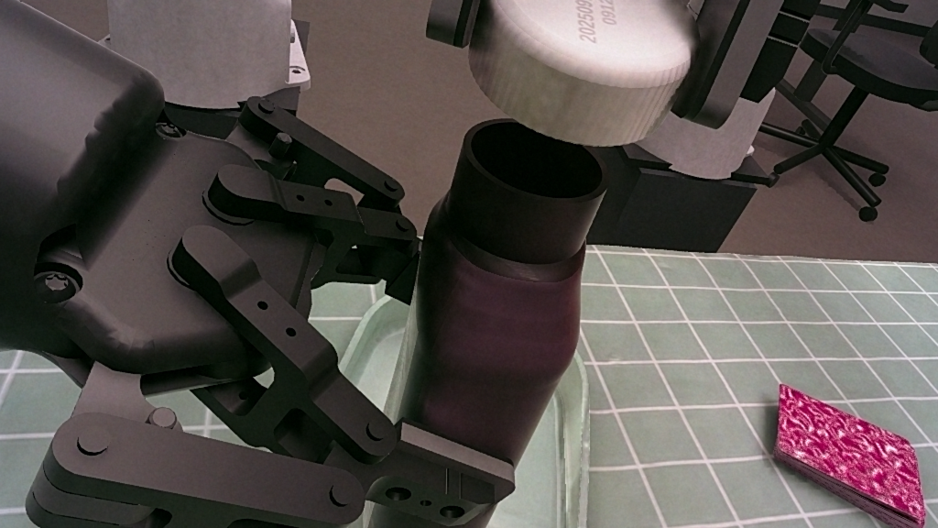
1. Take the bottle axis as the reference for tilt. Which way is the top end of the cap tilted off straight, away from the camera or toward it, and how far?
Toward the camera, 11.7 degrees
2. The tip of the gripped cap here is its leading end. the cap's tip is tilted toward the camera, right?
no
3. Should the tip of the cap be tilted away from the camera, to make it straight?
No
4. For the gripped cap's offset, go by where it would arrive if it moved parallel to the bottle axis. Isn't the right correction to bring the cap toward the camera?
No
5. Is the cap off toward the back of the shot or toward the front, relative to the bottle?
Toward the front
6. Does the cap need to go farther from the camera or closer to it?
Farther from the camera, by 5.1 mm.
